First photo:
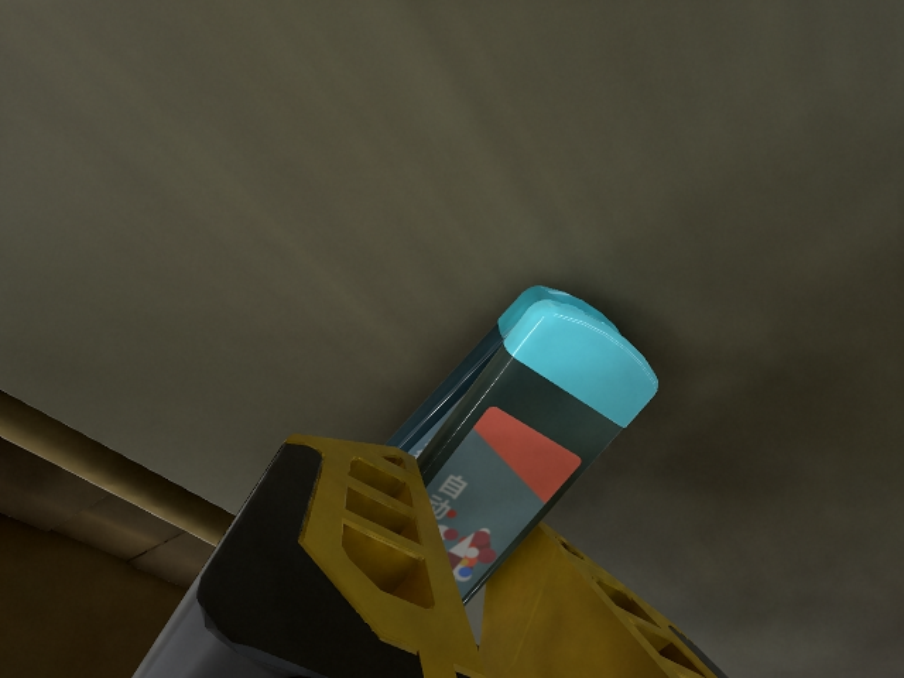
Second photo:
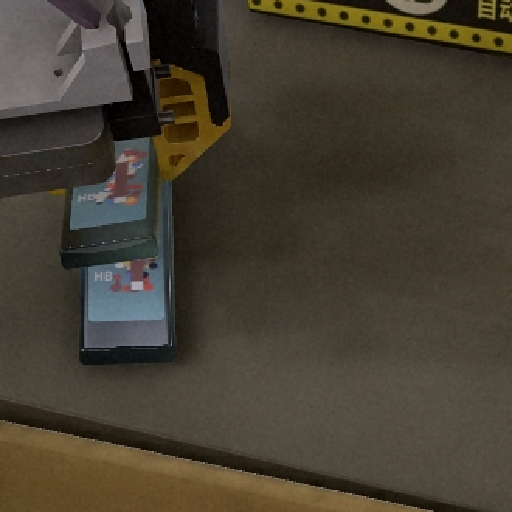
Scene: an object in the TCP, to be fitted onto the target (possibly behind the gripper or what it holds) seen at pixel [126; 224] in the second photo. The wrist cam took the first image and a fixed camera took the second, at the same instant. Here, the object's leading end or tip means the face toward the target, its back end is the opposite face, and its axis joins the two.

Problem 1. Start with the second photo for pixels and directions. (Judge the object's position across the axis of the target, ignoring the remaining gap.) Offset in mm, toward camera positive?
-3.1 mm
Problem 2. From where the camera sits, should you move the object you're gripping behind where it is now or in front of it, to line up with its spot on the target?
In front
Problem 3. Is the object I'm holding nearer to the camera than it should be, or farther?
It's farther than it should be.
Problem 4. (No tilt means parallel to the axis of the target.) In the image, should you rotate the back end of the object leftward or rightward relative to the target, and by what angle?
Rightward, 7.8°
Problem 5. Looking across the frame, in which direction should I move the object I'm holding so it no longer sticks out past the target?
To the right.
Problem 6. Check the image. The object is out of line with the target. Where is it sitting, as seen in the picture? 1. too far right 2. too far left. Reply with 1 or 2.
2
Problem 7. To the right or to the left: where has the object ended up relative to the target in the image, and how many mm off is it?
To the left, 2.4 mm
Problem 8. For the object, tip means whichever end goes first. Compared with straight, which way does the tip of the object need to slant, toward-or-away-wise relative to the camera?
Away from the camera
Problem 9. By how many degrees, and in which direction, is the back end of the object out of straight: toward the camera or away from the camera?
16.3°, away from the camera
